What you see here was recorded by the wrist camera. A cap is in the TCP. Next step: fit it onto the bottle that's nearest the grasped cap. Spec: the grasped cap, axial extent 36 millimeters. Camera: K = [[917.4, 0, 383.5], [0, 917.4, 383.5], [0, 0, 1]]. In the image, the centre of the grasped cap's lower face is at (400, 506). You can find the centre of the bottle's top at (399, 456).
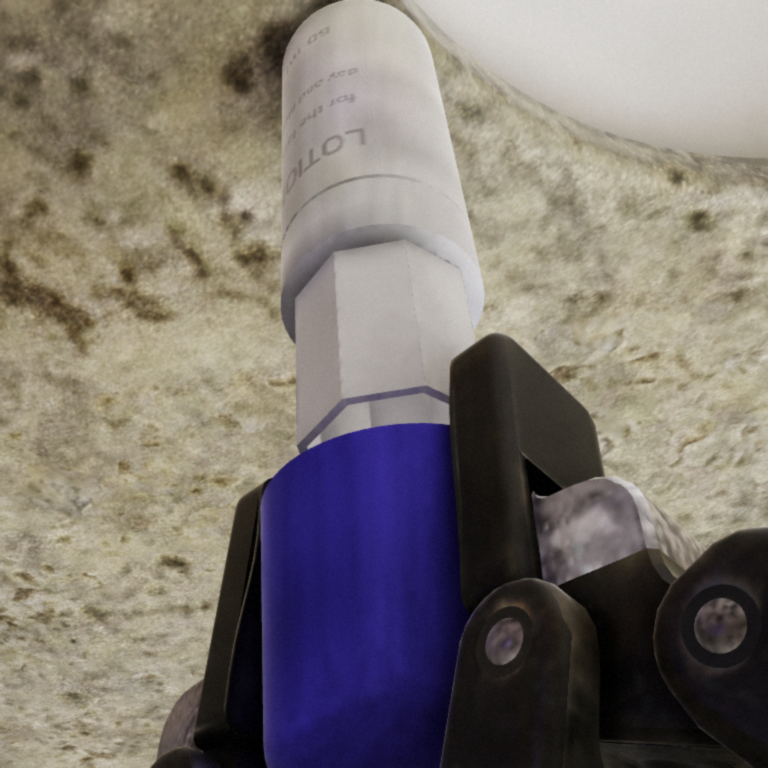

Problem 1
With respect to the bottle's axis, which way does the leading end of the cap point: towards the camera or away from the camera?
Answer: Towards
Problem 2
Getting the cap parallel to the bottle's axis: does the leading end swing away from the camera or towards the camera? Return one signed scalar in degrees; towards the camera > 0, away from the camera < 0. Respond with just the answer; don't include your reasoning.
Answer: -5
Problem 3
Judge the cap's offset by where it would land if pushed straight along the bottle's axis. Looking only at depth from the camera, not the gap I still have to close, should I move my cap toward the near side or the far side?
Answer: Toward the far side.
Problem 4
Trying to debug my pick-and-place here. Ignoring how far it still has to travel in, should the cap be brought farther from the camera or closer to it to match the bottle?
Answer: Farther
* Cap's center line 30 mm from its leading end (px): (426, 742)
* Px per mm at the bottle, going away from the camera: 4.3
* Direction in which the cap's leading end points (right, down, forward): [-0.08, -0.77, 0.63]
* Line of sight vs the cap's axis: 59 deg
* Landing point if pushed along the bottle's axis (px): (391, 416)
